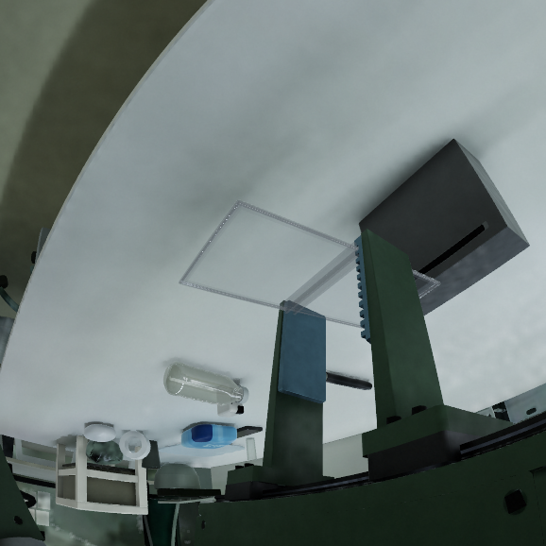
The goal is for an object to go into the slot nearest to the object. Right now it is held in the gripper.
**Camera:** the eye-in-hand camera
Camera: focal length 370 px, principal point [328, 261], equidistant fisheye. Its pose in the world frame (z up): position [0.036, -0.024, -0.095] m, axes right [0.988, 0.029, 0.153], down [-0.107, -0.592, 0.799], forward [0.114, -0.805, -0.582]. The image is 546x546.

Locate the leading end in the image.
[402, 308]
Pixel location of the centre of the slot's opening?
[443, 256]
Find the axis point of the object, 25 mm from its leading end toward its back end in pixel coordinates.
[369, 298]
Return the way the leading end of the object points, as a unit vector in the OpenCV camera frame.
[0.76, 0.26, 0.60]
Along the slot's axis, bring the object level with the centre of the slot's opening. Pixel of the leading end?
[410, 310]
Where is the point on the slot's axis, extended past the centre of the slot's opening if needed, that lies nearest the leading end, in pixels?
[436, 253]
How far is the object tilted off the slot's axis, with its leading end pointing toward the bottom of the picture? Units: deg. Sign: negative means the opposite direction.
0
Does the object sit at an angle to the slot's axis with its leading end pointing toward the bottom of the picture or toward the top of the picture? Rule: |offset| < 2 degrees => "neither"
neither
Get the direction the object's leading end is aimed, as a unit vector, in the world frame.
[0.79, -0.61, -0.02]
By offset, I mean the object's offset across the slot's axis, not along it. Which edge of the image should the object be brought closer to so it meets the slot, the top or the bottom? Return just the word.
top
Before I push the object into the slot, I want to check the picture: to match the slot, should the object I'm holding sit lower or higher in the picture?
higher
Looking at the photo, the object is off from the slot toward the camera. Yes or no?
No
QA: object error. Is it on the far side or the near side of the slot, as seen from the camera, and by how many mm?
Far side, 8.2 mm
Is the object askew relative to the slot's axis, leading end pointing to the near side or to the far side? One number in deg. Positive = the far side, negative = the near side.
1
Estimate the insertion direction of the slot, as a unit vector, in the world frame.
[0.80, -0.60, 0.00]
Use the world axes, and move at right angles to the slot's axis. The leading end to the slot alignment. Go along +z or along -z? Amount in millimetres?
15.3 mm -z
